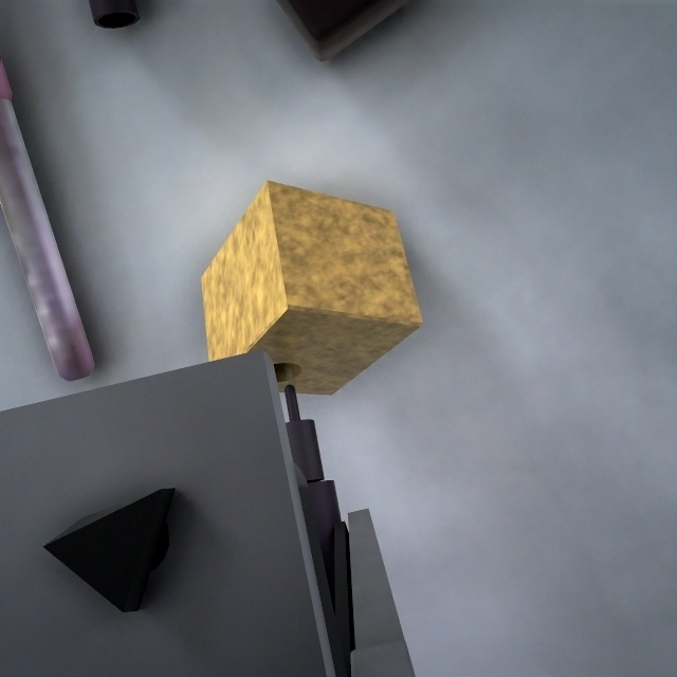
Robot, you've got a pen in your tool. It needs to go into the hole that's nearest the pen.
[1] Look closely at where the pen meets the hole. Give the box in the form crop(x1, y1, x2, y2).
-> crop(200, 340, 380, 520)
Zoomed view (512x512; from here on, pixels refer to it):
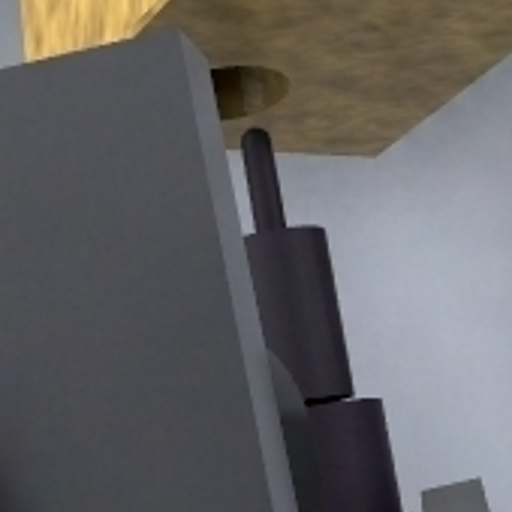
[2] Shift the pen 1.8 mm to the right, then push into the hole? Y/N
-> No. That move goes the wrong way. Swing the pen's rear end 9° toward the viewer, pivoting on its leading end. Move the pen 1.8 mm to the left. Then push it straight in.
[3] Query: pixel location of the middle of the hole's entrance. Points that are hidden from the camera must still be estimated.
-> [223, 94]
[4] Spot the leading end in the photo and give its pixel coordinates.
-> [253, 127]
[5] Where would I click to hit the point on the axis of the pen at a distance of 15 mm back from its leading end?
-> [288, 333]
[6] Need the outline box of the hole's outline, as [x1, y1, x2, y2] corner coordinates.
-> [156, 65, 290, 122]
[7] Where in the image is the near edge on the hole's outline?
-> [219, 67]
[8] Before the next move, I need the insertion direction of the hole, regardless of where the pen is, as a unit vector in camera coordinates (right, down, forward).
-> [-0.17, -0.89, 0.43]
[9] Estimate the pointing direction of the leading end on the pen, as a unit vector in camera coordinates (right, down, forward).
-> [-0.19, -0.94, 0.28]
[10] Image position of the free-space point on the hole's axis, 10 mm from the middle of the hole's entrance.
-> [242, 223]
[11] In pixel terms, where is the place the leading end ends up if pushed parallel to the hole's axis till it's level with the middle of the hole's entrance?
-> [247, 91]
